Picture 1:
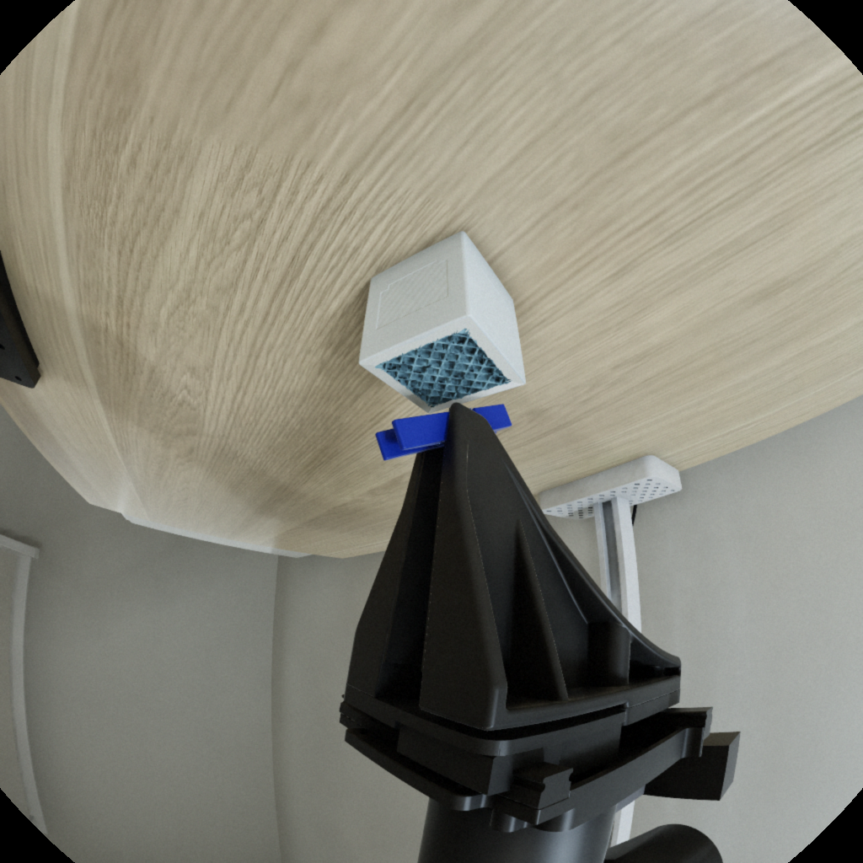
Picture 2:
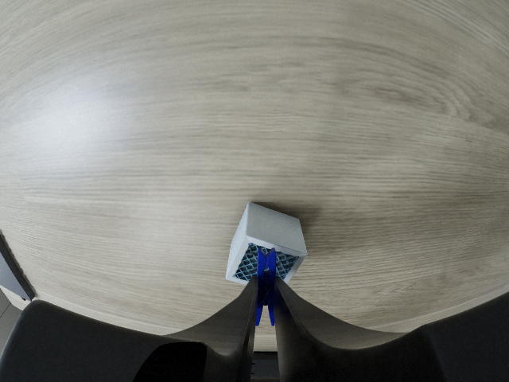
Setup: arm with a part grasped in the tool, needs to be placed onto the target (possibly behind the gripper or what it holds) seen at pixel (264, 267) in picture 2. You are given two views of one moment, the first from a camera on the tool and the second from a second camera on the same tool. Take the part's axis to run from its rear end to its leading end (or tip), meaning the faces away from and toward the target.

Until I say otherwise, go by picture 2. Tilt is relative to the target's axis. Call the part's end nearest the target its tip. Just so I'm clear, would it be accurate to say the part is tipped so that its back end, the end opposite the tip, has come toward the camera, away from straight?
Yes
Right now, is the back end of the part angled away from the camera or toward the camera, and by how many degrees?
Toward the camera, 24.8 degrees
